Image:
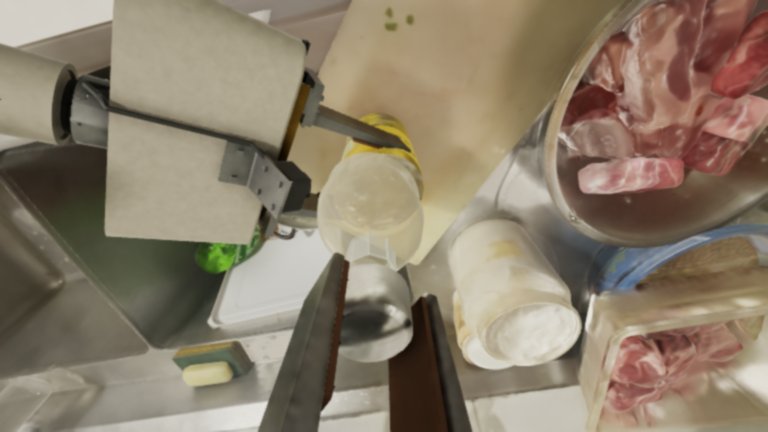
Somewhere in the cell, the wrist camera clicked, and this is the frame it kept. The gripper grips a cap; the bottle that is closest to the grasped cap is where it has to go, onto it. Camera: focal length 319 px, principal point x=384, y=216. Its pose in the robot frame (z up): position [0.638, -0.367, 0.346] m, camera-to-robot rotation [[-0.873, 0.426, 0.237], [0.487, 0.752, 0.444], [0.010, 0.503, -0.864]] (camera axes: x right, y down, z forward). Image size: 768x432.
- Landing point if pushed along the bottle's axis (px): x=371, y=258
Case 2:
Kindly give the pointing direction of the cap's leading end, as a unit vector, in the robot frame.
[0.00, -0.01, -1.00]
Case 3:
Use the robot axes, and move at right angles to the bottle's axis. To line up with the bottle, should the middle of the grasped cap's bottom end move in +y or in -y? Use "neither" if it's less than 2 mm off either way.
+y
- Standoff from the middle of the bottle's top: 22.2 mm
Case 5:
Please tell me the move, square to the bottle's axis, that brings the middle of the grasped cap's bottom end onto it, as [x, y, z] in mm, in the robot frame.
[5.1, 7.4, 0.0]
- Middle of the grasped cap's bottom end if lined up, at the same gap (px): x=368, y=310
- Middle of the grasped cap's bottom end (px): x=369, y=294
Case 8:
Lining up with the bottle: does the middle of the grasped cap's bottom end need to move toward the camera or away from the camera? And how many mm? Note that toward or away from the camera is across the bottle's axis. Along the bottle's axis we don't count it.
Away, 9.0 mm
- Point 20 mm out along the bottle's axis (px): x=368, y=306
